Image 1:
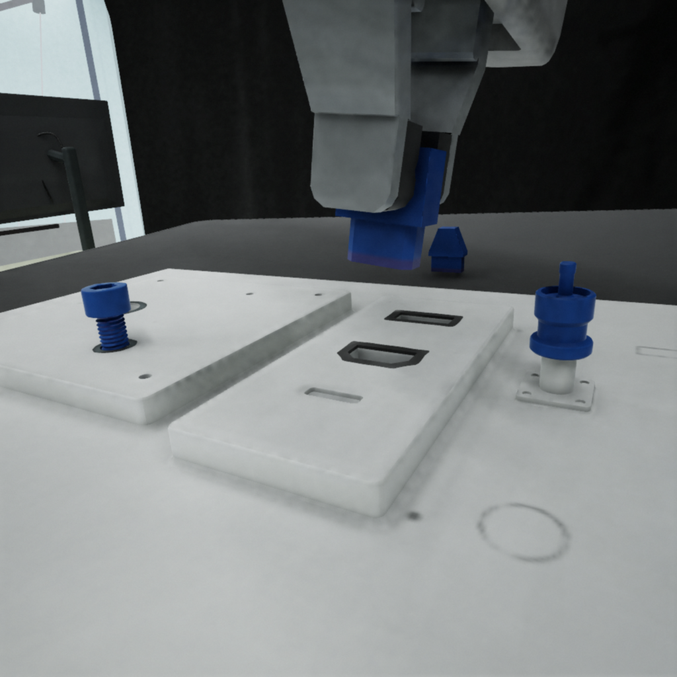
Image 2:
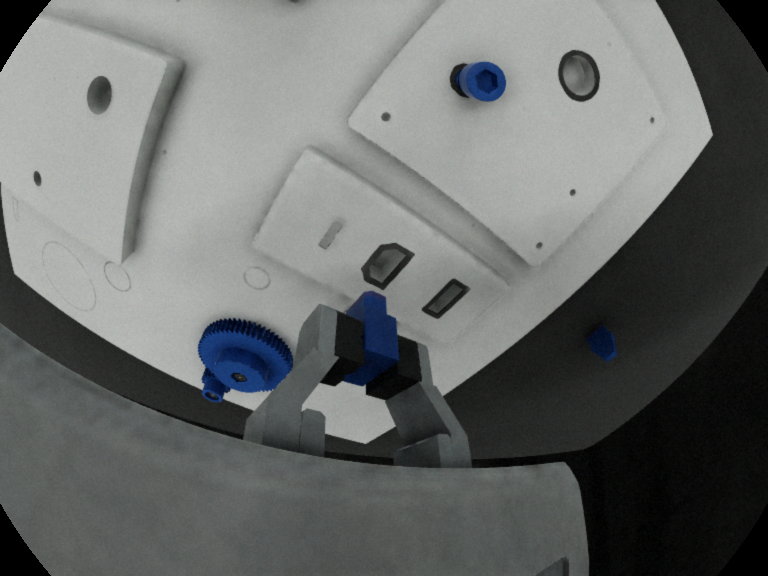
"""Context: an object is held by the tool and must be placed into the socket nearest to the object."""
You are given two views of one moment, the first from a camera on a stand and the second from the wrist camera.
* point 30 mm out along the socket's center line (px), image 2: [389, 311]
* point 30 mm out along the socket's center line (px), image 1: [376, 246]
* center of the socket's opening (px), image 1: [379, 354]
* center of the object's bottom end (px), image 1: [381, 263]

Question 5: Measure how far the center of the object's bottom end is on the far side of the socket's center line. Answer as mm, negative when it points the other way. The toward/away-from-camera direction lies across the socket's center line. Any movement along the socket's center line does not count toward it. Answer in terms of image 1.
-9.3

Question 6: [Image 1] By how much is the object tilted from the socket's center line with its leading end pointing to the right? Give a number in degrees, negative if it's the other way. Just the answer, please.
-7

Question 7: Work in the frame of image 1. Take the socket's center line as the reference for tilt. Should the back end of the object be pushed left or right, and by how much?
Left, 7°
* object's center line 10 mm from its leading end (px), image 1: [386, 221]
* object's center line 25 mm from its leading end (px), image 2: [363, 365]
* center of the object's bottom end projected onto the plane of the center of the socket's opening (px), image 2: [363, 264]

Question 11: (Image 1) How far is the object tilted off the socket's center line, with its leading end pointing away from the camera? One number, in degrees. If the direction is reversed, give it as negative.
-1
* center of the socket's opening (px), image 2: [385, 265]
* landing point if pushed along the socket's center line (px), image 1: [383, 367]
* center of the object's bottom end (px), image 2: [364, 305]

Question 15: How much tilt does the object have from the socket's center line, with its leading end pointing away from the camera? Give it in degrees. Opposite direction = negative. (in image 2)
-7

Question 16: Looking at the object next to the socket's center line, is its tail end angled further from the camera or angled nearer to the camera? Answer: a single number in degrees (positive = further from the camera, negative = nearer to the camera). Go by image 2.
+7
